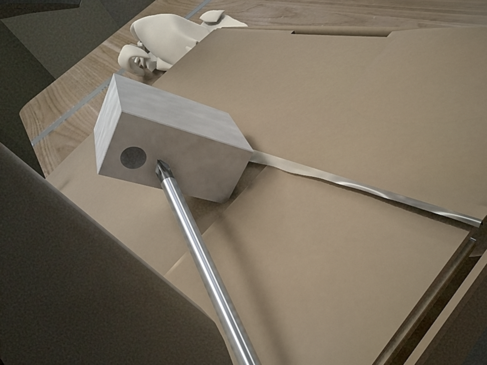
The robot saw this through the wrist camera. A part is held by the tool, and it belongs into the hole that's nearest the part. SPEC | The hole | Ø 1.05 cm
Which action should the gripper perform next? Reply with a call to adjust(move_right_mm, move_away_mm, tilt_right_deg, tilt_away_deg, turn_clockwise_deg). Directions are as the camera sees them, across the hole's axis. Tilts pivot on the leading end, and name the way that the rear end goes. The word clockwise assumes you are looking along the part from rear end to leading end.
adjust(-9.5, -2.5, -5, -12, 0)
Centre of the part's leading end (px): [158, 160]
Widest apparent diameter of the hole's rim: 26 px
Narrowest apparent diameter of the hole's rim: 22 px
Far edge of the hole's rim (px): [136, 168]
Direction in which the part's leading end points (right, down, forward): [-0.40, -0.66, 0.63]
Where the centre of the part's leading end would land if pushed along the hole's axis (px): [157, 157]
